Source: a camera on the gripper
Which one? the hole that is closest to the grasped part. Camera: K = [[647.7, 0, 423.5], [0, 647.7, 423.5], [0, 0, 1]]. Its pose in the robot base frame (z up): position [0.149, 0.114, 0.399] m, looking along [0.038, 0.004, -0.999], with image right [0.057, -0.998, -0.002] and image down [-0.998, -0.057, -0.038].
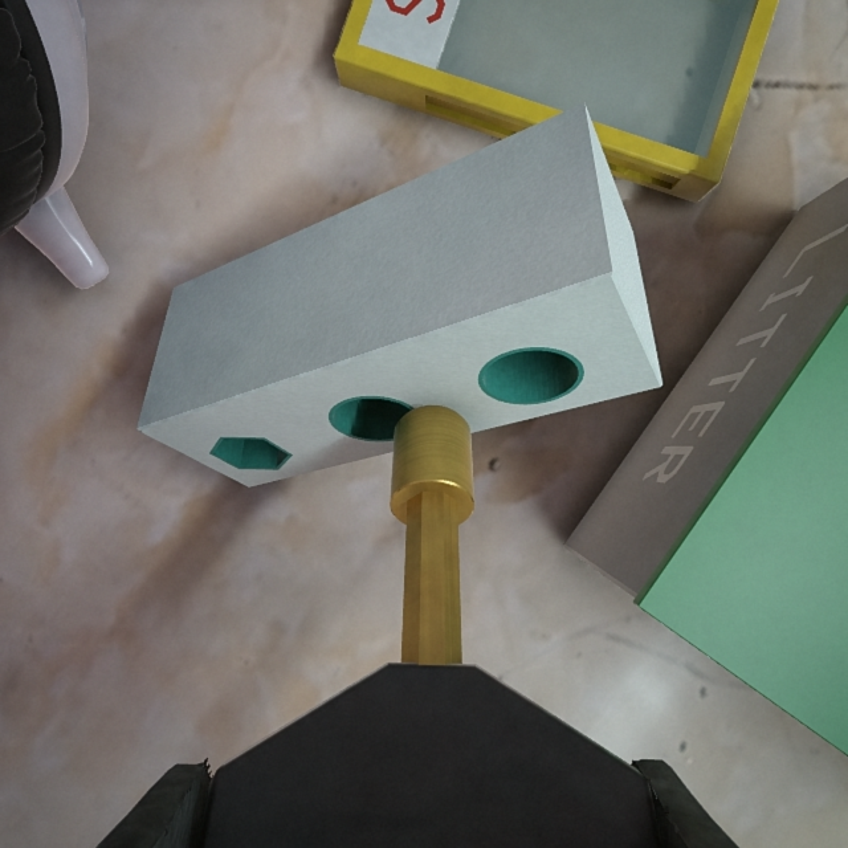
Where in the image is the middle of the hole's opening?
(375, 420)
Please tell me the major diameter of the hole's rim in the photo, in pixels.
84
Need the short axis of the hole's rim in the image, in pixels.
41
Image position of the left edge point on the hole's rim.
(333, 418)
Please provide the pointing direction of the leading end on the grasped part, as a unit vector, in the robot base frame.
[0.74, 0.03, -0.67]
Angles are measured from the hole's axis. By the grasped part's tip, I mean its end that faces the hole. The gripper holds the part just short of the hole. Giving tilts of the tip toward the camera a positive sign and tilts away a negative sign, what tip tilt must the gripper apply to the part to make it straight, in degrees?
+15°
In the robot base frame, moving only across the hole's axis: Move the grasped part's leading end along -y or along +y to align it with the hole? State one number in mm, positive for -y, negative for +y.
-13
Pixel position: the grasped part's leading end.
(432, 428)
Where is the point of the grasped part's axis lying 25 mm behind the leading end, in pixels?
(432, 519)
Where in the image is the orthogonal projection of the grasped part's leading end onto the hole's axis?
(374, 428)
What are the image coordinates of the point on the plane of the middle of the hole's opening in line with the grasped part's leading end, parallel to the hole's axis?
(432, 420)
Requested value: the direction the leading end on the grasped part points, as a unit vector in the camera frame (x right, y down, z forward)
[0.01, -0.72, 0.70]
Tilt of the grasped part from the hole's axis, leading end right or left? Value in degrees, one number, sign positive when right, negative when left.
+1
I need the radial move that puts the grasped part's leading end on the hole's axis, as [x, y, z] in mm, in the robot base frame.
[-0.7, 13.0, -0.4]
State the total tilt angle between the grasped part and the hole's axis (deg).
15
